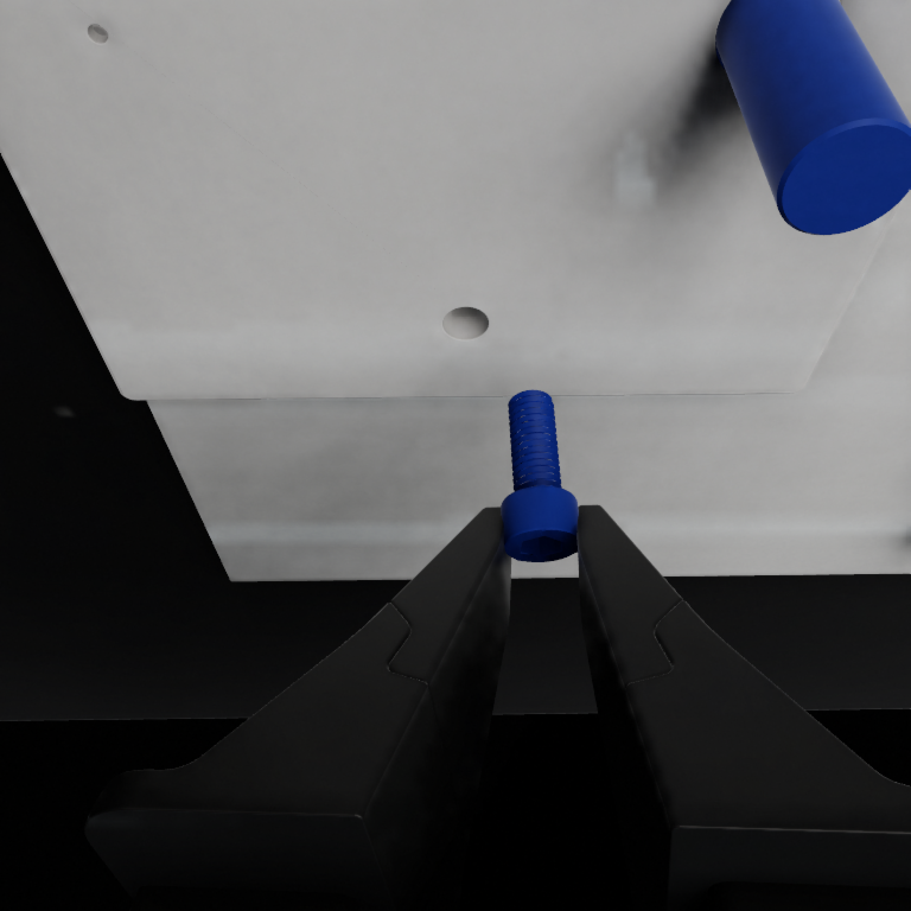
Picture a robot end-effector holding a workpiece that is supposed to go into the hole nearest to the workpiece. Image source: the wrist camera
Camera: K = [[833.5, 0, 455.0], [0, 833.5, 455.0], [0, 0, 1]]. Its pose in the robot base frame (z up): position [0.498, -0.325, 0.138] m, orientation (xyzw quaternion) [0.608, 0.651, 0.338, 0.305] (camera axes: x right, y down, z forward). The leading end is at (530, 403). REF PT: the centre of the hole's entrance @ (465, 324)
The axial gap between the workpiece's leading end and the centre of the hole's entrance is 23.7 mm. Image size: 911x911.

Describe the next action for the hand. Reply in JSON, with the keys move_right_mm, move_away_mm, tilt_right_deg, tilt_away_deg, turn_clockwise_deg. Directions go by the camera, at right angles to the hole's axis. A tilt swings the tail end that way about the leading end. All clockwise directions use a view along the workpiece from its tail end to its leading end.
{"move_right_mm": -11.4, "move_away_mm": 3.1, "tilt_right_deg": 0, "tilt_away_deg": -4, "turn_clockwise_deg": 0}
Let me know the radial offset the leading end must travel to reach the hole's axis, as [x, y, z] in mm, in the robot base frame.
[4.8, -10.7, 0.0]
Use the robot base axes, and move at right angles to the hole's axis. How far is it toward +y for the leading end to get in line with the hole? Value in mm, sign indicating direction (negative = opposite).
-10.7
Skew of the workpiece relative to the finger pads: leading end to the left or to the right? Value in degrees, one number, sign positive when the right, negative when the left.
-4
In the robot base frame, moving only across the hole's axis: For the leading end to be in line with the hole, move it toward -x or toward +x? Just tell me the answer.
+x
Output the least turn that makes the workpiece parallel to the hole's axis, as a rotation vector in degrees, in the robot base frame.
[1, -4, 0]
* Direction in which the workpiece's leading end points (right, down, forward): [-0.02, -0.85, 0.52]
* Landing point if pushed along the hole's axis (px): (522, 309)
